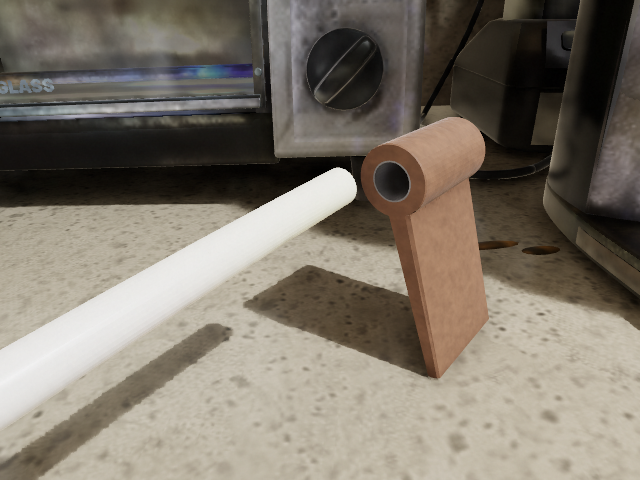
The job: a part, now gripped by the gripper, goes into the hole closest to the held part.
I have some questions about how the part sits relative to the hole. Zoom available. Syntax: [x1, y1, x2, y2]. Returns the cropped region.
[300, 100, 470, 270]
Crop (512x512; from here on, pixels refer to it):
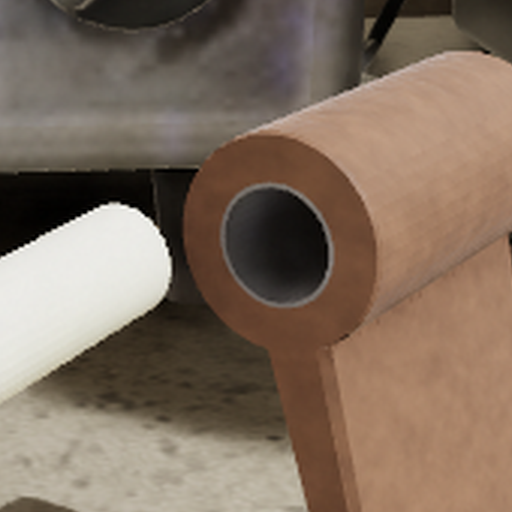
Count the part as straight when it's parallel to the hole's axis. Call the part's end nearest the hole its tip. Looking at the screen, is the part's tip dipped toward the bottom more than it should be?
No
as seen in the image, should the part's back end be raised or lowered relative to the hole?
it should be raised.
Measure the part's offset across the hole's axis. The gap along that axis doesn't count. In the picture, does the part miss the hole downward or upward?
It misses upward in the picture.
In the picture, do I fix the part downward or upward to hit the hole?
Fix it downward in the picture.
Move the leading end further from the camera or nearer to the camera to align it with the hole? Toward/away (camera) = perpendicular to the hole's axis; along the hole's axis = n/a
nearer
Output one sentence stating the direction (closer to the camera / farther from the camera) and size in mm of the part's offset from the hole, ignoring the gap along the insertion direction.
The part is 4 mm farther from the camera.
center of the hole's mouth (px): x=275, y=246
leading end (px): x=135, y=251
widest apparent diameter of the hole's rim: 121 px
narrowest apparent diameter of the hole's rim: 98 px
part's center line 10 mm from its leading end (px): x=64, y=291
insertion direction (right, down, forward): [0.63, -0.36, 0.69]
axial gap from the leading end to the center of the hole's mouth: 14 mm
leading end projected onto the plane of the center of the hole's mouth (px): x=221, y=211
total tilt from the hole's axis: 4°
